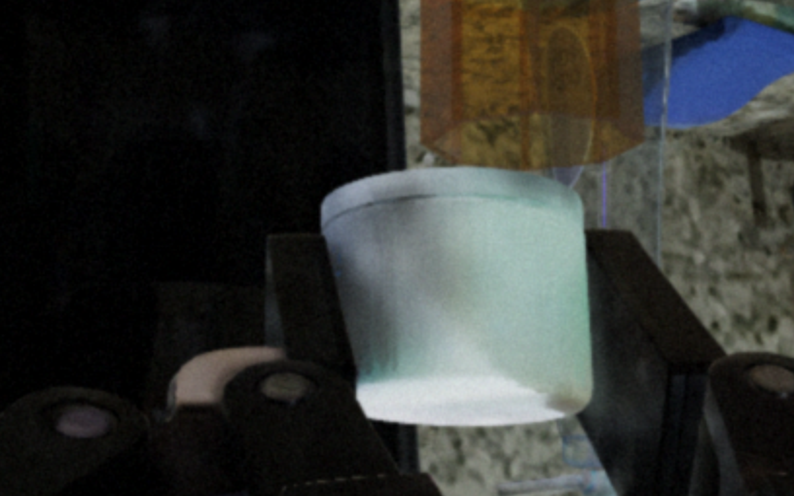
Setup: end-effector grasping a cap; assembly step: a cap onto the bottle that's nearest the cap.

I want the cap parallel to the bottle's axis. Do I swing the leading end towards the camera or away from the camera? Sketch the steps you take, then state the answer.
If it were straight, the cap would be seen about 76° from end-on
It's seen about 72° from end-on
Its rear end leans 76 - 72 = 4° towards the camera, so its leading end points away from the camera
So: Towards
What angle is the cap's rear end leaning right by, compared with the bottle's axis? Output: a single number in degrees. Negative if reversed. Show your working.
Leading end at (448, 207)
20 mm back along its center line: (451, 367)
If it were straight, that would be at (449, 369)
The difference has a component of 2.4 px right
At about 8.54 px/mm, that's 2.4 / 8.54 = 0.3 mm
Its rear end leans asin(0.3 / 20) = 1° that way, so its leading end points left
So: 1
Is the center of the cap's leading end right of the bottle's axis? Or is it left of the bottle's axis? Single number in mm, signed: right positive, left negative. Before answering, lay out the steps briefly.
Leading end at (448, 207), bottle at (530, 142)
Gap along the axis ≈ 8.2 mm
Pushed straight on, it lands at (448, 143)
Its miss has a component of 81.7 px left
Scale that way ≈ 8.24 px/mm
Offset = 81.7 / 8.24 = 9.9 mm
So: -9.9
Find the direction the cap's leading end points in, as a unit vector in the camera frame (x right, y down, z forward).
[0.05, -0.94, 0.33]
